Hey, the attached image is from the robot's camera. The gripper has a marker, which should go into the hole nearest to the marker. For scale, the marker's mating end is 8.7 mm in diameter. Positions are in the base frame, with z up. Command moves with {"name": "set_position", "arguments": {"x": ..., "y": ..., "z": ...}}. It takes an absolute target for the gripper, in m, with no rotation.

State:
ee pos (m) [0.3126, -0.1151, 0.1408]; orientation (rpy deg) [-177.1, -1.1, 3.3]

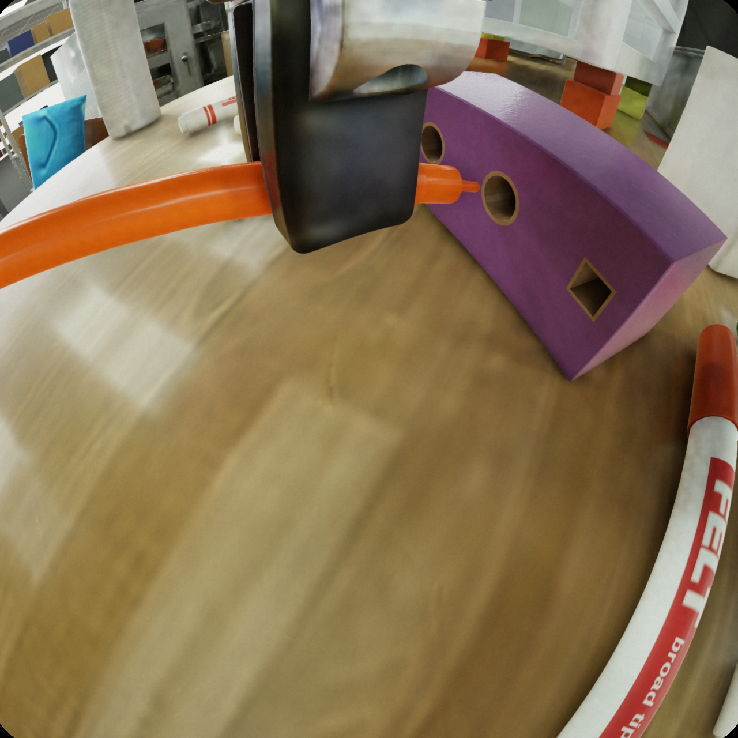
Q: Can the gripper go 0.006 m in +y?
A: {"name": "set_position", "arguments": {"x": 0.3126, "y": -0.1091, "z": 0.1408}}
